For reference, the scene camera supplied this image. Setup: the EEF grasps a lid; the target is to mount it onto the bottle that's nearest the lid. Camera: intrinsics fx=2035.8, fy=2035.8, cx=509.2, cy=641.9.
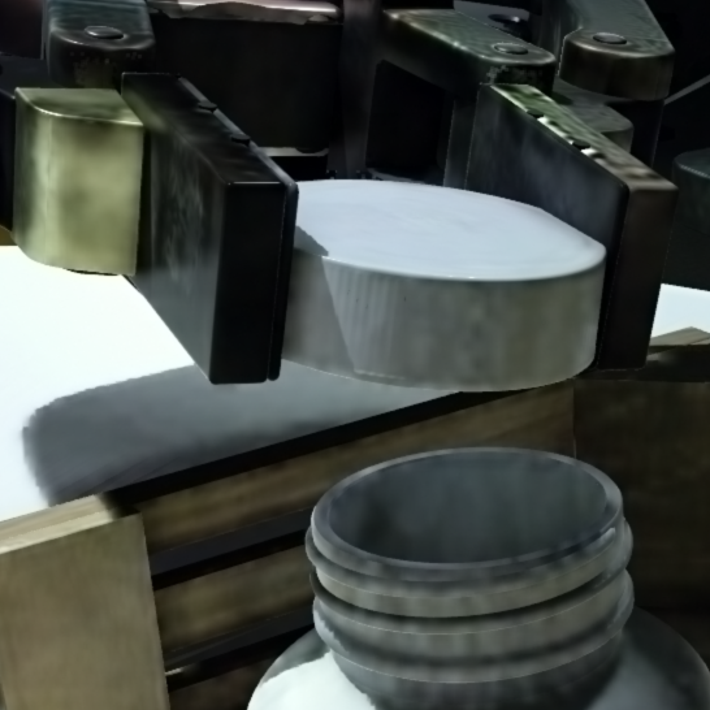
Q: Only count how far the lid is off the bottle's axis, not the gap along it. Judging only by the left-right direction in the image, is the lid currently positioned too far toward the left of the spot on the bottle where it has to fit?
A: Yes

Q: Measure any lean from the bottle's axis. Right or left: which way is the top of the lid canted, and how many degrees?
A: Right, 10 degrees

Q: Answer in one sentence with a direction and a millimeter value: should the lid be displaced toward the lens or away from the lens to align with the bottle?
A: It should be displaced 2.6 mm toward the lens.

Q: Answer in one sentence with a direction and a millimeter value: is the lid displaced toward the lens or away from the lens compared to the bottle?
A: It is displaced 2.6 mm away from the lens.

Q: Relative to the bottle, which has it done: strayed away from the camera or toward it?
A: away
